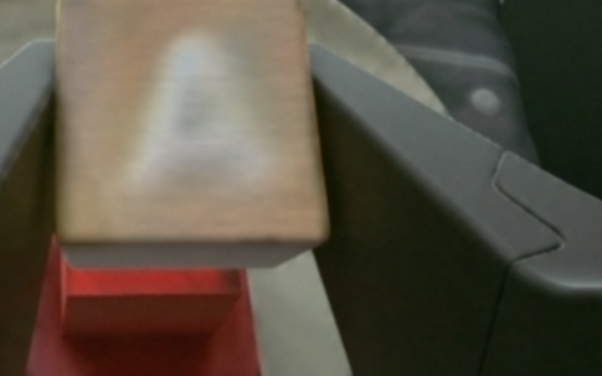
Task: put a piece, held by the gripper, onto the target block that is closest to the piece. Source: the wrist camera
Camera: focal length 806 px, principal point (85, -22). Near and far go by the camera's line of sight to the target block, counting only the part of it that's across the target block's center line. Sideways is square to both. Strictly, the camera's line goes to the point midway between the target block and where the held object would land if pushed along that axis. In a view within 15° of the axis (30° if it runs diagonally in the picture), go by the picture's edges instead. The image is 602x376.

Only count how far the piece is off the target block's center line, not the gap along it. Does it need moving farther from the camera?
Yes.
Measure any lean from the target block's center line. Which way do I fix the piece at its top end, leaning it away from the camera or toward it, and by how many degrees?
Away from the camera, 13°
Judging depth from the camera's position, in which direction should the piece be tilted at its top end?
Away from the camera's position
